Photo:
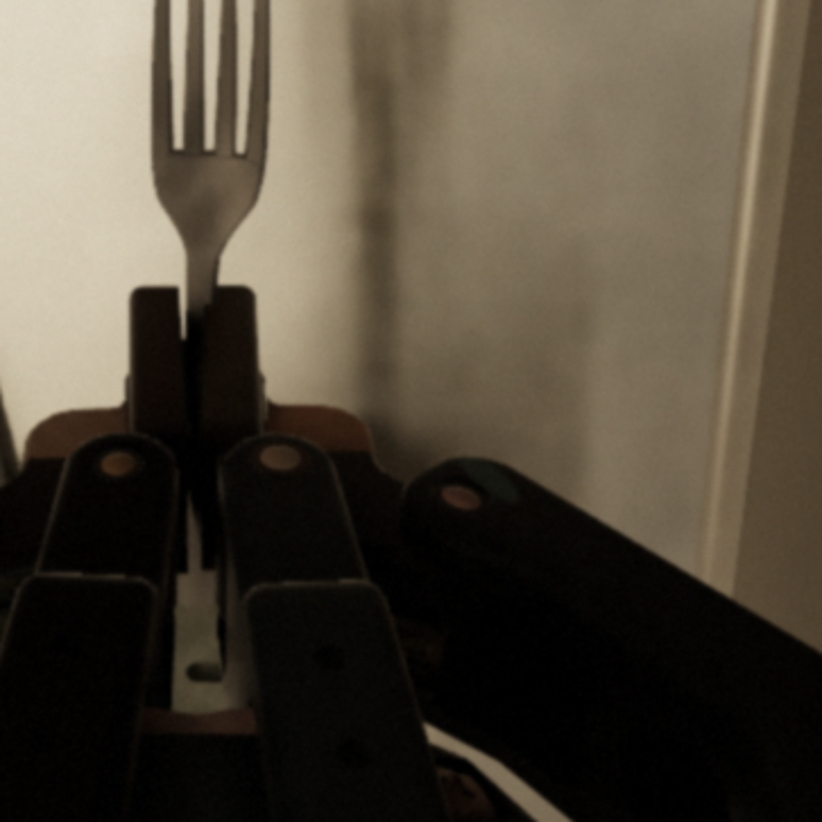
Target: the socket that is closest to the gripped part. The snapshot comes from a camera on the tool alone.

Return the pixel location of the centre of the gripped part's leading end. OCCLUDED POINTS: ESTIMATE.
(196,604)

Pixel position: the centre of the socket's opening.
(210,672)

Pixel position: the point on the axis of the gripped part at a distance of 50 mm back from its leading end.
(202,324)

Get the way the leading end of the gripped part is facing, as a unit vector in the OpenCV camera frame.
[0.00, 0.89, 0.46]

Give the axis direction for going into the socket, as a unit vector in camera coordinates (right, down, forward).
[0.16, 0.85, 0.50]

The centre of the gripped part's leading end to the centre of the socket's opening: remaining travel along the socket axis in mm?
12.2 mm

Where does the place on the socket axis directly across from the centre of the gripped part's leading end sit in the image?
(199,618)

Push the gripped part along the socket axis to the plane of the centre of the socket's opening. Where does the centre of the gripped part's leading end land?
(207,658)

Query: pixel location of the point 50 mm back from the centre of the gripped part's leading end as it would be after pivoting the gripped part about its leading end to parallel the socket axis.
(143,340)

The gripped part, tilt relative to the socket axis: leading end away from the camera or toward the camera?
toward

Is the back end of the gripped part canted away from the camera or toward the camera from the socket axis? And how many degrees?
away, 2°

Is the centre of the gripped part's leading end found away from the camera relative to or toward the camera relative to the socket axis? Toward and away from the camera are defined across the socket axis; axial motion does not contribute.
away

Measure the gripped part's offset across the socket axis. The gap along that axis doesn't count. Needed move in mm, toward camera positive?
2.9 mm

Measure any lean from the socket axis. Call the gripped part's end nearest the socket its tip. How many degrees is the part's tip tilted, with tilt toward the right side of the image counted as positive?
-10°

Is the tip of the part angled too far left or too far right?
Too far left
